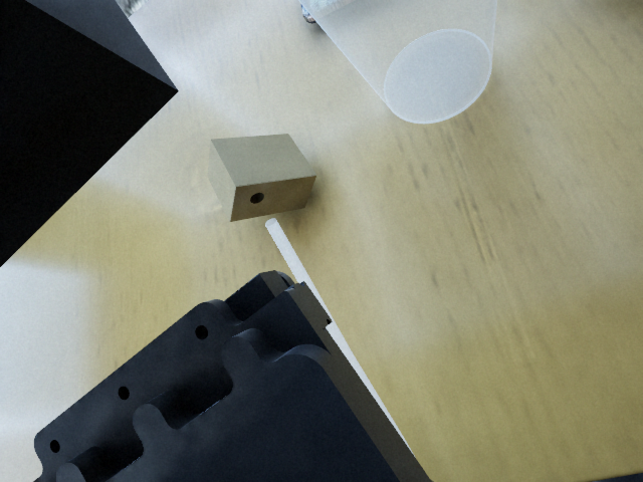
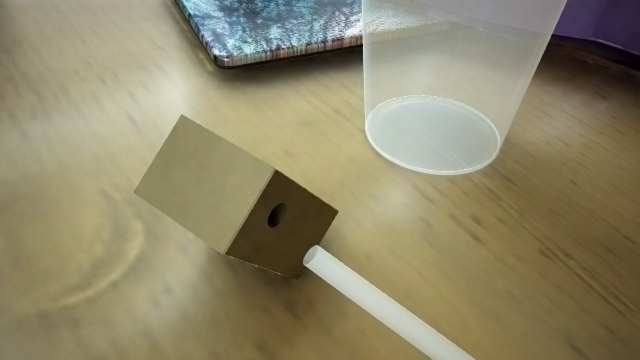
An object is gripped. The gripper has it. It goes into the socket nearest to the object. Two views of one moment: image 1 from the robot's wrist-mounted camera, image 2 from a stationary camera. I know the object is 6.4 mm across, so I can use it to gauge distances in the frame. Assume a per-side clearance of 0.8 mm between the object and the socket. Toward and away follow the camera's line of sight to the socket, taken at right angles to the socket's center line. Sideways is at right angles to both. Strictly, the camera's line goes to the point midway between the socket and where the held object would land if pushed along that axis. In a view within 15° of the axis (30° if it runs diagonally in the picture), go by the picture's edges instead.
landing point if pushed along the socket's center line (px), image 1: (260, 203)
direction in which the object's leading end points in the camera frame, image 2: [-0.76, -0.50, 0.43]
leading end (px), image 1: (270, 222)
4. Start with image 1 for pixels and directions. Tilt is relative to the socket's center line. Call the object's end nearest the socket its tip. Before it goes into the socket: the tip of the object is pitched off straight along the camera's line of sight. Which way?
Toward the lens
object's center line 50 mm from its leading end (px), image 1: (316, 301)
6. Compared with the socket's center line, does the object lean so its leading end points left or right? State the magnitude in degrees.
left, 1 degree
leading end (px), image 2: (310, 255)
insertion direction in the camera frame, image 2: [-0.77, -0.43, 0.47]
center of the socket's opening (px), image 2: (277, 215)
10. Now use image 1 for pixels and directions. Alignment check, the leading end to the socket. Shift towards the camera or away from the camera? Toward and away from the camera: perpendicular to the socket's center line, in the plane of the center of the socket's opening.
towards
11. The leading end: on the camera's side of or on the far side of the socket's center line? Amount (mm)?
far side, 5.2 mm
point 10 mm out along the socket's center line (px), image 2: (304, 231)
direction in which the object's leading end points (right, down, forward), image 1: [-0.49, -0.77, 0.40]
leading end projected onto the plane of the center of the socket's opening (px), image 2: (273, 230)
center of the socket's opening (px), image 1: (257, 198)
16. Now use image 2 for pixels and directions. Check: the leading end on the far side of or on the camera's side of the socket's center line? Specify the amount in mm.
far side, 2.8 mm
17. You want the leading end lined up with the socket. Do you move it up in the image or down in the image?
up
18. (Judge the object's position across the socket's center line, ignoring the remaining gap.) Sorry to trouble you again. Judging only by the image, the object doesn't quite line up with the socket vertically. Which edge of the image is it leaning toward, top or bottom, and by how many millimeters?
Bottom, 4.4 mm
